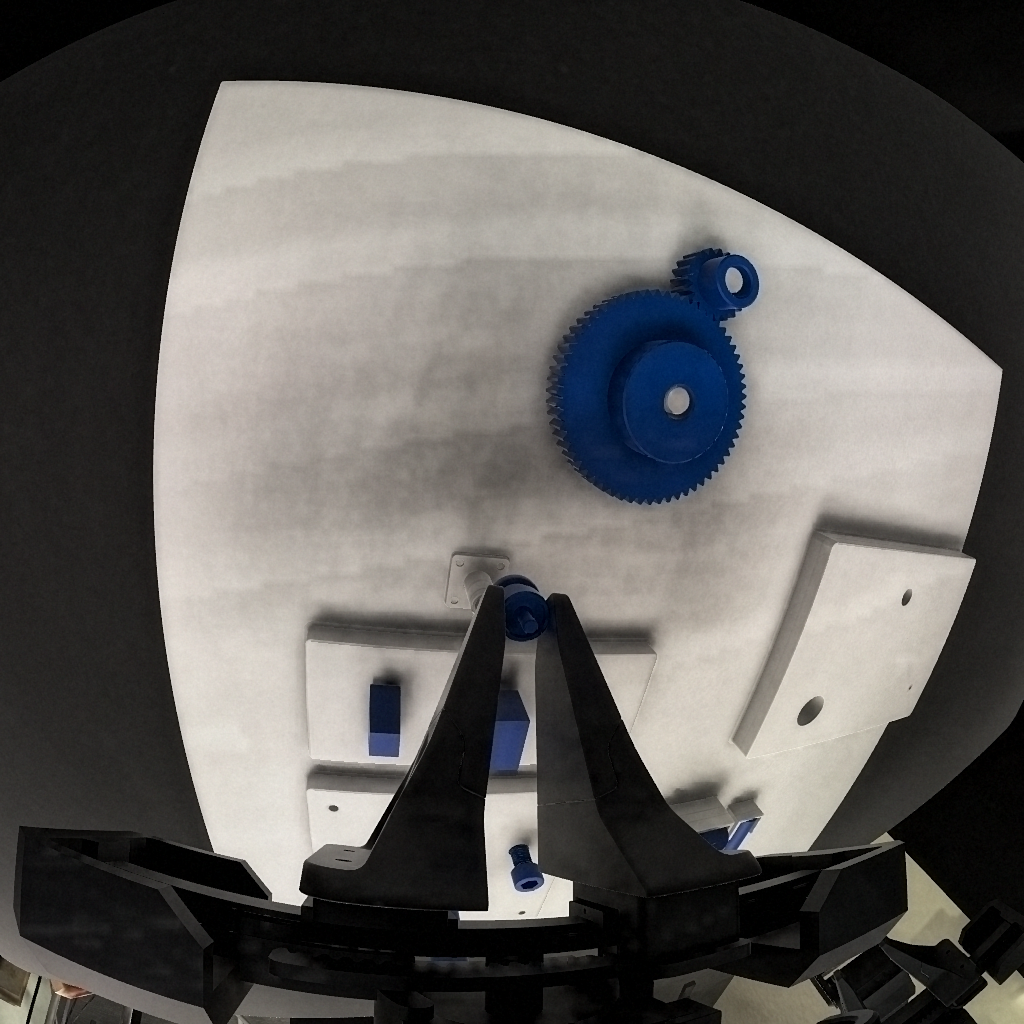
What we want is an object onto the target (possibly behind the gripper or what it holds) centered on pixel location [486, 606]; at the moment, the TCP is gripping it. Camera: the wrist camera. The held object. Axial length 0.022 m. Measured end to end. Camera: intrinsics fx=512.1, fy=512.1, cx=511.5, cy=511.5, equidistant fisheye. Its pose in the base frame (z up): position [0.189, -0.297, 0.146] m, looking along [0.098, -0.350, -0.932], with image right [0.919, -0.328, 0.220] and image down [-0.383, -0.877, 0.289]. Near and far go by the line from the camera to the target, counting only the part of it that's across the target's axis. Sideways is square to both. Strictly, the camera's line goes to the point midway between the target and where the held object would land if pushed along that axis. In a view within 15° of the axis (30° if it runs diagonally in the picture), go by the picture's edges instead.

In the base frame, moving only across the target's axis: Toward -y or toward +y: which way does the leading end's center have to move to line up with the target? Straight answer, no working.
-y

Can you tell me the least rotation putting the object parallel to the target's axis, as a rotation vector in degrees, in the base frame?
[9, -2, 0]

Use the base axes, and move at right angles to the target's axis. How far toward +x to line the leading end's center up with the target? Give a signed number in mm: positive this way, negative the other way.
-7.4

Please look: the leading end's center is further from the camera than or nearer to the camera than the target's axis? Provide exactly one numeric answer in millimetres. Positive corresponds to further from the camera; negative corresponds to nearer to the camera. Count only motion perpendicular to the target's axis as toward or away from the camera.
-0.5

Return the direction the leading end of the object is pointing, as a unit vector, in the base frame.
[-0.03, -0.16, -0.99]

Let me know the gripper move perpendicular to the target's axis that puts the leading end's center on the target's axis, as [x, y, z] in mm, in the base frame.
[-7.4, -0.6, 0.0]

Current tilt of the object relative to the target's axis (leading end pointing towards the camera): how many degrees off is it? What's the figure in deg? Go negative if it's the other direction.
-9

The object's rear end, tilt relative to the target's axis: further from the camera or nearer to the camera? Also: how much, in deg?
9 deg nearer

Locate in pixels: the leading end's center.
(512, 599)

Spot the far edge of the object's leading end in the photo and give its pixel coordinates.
(522, 621)

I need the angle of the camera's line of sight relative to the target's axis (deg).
29

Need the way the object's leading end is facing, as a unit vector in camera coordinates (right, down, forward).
[-0.19, -0.13, 0.97]

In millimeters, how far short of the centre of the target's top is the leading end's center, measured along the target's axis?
3.4 mm

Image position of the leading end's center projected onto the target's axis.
(488, 612)

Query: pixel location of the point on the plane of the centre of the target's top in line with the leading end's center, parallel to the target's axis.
(510, 594)
